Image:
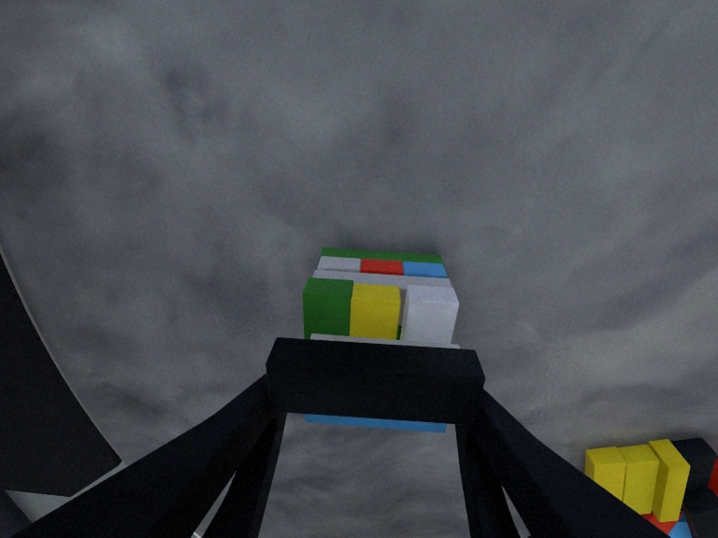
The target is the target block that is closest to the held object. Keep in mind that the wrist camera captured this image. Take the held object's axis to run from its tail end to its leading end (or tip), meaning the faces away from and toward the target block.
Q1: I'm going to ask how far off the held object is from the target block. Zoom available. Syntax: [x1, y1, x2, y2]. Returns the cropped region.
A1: [250, 190, 540, 480]
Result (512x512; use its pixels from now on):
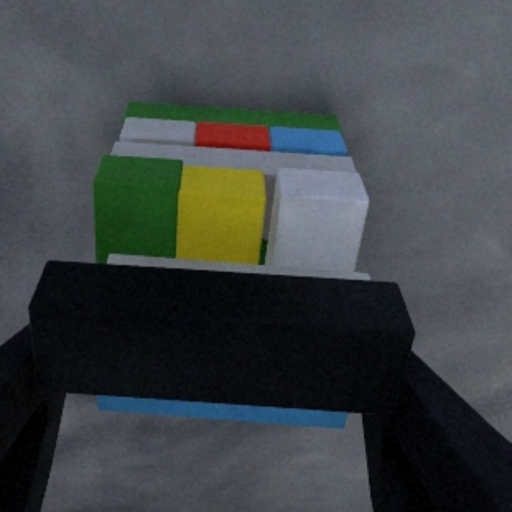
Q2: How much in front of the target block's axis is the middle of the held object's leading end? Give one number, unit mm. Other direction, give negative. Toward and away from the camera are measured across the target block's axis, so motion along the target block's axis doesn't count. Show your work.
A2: Leading end at (218, 311), target block at (220, 228)
Gap along the axis ≈ 25.4 mm
Pushed straight on, it lands at (219, 215)
Its miss has a component of 13.1 px toward the viewer
Scale that way ≈ 4.38 px/mm
Offset = 13.1 / 4.38 = 3.0 mm
Answer: 3.0
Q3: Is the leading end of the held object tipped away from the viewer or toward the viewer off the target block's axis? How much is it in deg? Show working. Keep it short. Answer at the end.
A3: If it were straight, the held object would be seen about 43° from end-on
It's seen about 43° from end-on
Its tail end leans 43 - 43 = 0°
Answer: 0°
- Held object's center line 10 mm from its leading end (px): (216, 363)
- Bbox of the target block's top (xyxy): [174, 190, 268, 265]
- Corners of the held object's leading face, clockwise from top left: (46, 258), (398, 280), (378, 361), (53, 340)
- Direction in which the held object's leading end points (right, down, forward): [0.05, -0.46, 0.89]
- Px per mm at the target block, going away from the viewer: 4.3
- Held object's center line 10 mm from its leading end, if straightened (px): (217, 363)
